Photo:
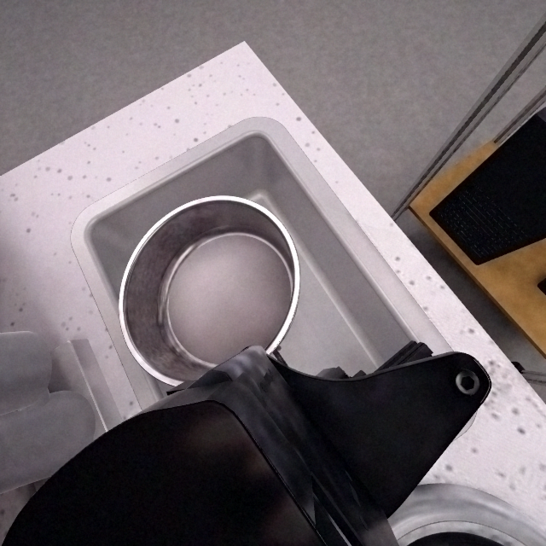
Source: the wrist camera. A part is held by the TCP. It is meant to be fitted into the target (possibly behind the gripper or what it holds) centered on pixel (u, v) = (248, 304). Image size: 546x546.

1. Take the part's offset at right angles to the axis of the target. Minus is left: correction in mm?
8.7 mm

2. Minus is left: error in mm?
-8.7 mm

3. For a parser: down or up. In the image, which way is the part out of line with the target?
up

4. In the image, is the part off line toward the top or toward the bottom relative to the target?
Toward the top

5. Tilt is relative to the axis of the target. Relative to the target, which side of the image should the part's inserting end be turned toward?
Left

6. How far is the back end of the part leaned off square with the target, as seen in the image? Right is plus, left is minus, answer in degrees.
-11.2°

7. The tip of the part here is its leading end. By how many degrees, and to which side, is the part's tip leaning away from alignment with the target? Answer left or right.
11.2 degrees, right

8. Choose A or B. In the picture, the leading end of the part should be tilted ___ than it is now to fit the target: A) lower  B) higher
B

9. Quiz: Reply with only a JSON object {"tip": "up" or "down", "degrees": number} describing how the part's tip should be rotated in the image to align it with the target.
{"tip": "up", "degrees": 3.9}
